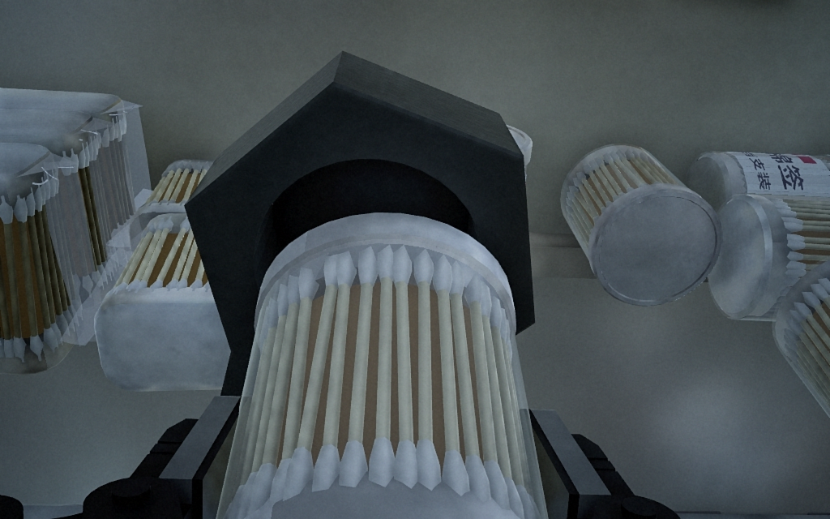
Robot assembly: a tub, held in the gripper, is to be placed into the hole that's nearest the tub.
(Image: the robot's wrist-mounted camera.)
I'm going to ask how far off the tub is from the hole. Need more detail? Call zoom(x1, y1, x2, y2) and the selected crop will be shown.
zoom(180, 19, 680, 519)
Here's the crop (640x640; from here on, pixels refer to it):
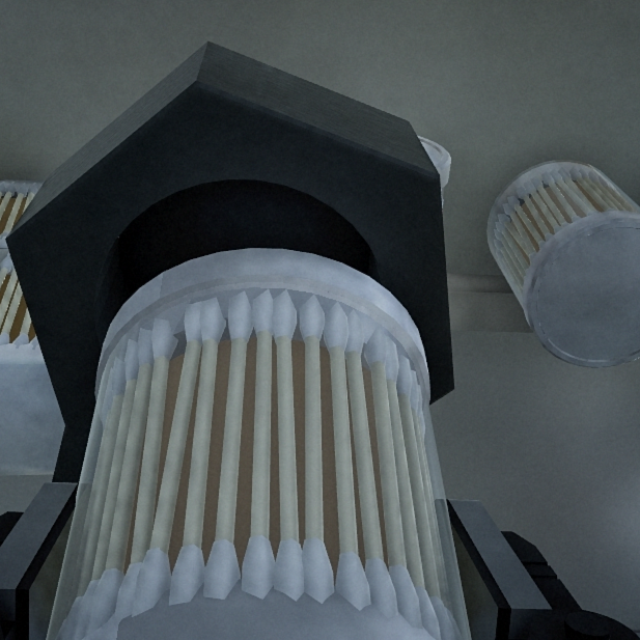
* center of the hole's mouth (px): [242, 319]
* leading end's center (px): [264, 373]
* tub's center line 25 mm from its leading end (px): [262, 481]
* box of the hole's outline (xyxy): [95, 179, 388, 439]
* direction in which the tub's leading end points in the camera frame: [-0.02, -0.65, 0.76]
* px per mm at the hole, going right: 4.9
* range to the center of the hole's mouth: 17.8 cm
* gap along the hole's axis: 19.7 mm
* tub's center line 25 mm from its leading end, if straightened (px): [264, 455]
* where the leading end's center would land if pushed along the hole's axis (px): [264, 323]
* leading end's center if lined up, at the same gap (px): [240, 369]

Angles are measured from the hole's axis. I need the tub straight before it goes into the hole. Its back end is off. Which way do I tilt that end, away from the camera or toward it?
Toward the camera.

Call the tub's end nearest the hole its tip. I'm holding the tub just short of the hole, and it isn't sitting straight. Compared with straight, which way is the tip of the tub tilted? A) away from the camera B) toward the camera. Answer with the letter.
B

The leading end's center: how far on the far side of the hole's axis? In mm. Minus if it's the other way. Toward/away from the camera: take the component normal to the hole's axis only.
0.8
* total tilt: 13 degrees
